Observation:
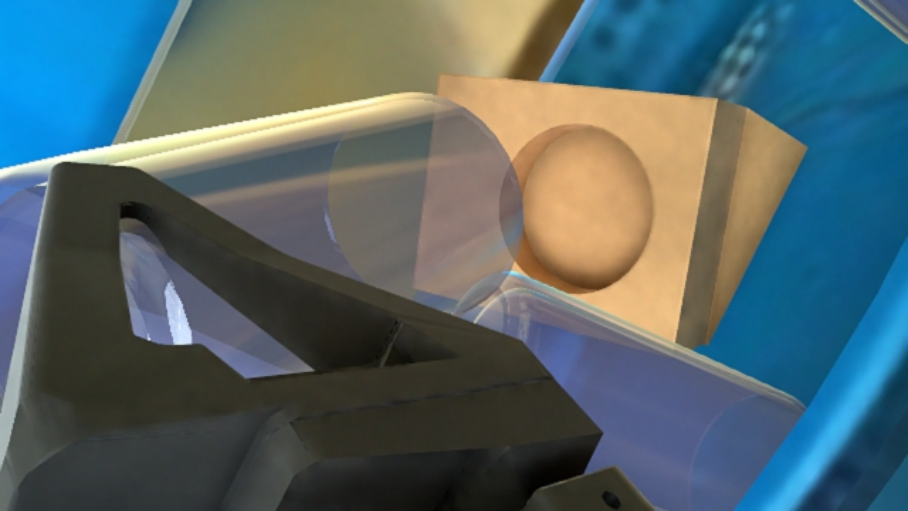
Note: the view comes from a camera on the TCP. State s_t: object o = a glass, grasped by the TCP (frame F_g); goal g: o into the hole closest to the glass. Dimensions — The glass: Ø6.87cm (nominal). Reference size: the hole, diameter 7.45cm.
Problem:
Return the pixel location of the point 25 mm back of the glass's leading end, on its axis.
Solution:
[375, 224]
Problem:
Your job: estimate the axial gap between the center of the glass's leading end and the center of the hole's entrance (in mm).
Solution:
130
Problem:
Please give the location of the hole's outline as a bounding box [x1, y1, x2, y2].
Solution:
[498, 123, 653, 293]
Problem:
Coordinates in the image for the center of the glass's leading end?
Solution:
[419, 207]
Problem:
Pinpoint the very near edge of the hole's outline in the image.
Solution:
[653, 207]
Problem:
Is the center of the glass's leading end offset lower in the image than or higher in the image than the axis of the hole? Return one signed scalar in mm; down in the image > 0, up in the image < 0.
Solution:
-2
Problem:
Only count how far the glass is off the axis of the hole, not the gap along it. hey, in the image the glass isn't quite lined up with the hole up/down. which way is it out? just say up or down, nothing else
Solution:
up
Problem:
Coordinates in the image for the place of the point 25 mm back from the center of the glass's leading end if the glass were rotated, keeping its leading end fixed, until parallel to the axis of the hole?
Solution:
[365, 208]
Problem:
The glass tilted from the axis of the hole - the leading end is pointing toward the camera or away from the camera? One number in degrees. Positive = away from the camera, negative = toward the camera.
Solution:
7
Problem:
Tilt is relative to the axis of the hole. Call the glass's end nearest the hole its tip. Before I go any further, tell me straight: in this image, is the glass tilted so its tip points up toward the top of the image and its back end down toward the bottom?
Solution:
Yes
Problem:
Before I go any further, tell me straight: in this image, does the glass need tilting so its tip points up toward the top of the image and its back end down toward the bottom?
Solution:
No
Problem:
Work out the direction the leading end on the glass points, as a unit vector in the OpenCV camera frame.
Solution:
[0.45, -0.24, 0.86]
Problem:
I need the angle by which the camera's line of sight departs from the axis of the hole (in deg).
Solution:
26
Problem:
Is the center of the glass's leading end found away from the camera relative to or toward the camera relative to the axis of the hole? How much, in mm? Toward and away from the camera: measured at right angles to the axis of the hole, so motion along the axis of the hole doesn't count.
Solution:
13 mm toward
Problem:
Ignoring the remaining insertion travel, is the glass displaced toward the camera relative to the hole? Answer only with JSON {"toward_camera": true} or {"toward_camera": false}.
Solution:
{"toward_camera": true}
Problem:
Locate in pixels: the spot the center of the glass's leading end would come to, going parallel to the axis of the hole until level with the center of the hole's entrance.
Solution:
[599, 203]
